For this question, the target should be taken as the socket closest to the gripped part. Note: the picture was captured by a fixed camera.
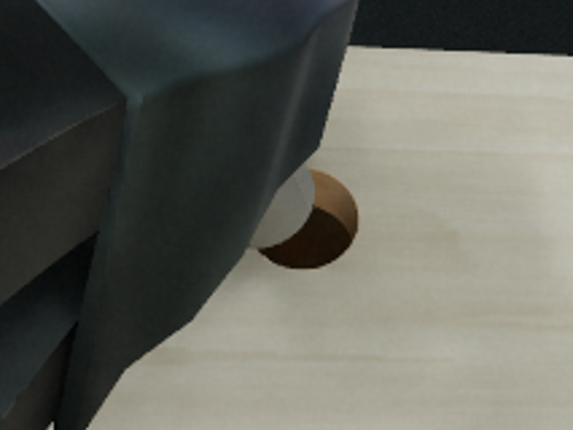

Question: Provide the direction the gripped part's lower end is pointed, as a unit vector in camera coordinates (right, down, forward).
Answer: [0.11, 0.42, 0.90]
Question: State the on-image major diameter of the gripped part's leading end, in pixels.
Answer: 111
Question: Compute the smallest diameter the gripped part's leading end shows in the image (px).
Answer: 94
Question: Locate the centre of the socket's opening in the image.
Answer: (302, 217)
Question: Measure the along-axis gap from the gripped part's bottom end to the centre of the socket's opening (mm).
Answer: 10.6
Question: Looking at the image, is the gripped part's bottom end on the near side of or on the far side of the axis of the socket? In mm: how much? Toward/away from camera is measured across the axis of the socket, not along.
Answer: 2.5 mm to the near side
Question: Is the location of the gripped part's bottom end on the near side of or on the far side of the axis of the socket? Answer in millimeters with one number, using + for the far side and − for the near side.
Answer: -2.5
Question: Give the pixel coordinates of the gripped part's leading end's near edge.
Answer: (261, 249)
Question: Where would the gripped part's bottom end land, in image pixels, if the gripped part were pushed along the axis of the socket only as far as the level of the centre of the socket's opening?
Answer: (263, 234)
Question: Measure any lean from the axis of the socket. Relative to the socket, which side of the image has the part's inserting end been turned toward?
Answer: Right
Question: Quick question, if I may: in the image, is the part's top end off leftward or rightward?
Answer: It is off 14.0° leftward.
